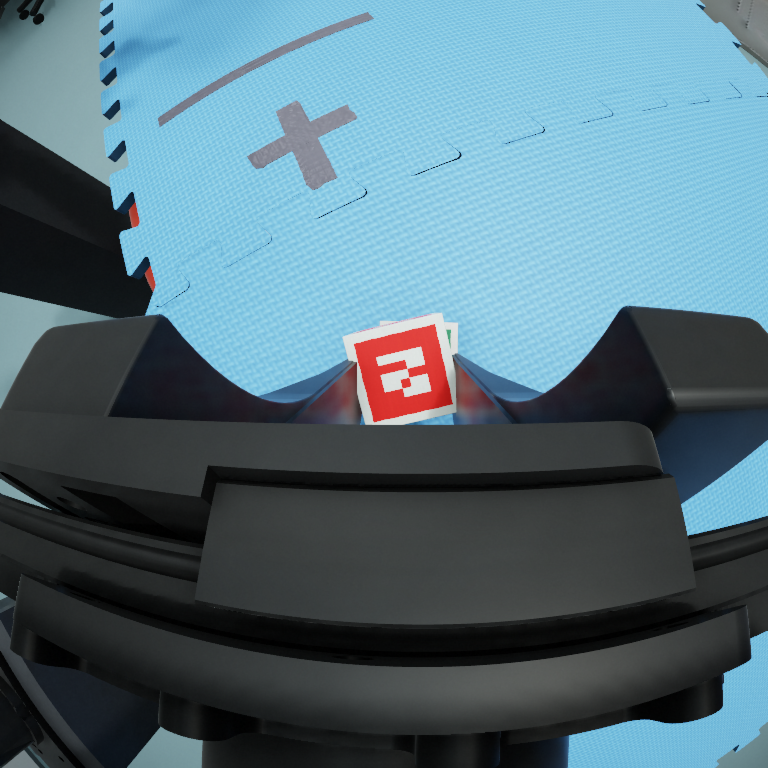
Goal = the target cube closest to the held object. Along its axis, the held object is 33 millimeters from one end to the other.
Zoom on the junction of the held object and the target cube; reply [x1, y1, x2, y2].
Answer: [290, 260, 470, 440]
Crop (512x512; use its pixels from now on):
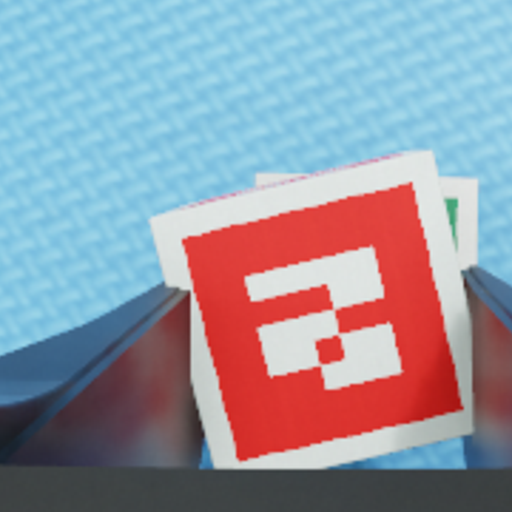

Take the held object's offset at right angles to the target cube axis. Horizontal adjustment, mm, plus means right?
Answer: 5.3 mm

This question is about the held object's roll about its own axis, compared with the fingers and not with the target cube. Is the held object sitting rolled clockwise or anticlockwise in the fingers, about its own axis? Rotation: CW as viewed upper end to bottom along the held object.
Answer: Anticlockwise

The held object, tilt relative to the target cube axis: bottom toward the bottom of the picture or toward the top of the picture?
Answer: Up

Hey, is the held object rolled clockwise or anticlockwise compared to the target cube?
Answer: Anticlockwise
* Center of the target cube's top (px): (363, 286)
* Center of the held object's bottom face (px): (326, 289)
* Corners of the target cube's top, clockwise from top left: (253, 171), (479, 176), (474, 404), (246, 396)
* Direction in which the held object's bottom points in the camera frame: [0.06, -0.18, 0.98]

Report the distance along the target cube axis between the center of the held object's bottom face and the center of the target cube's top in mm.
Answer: Can't tell exactly when looking along the axis: probably 1 to 18 mm. A side view would settle it.
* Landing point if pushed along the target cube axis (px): (327, 291)
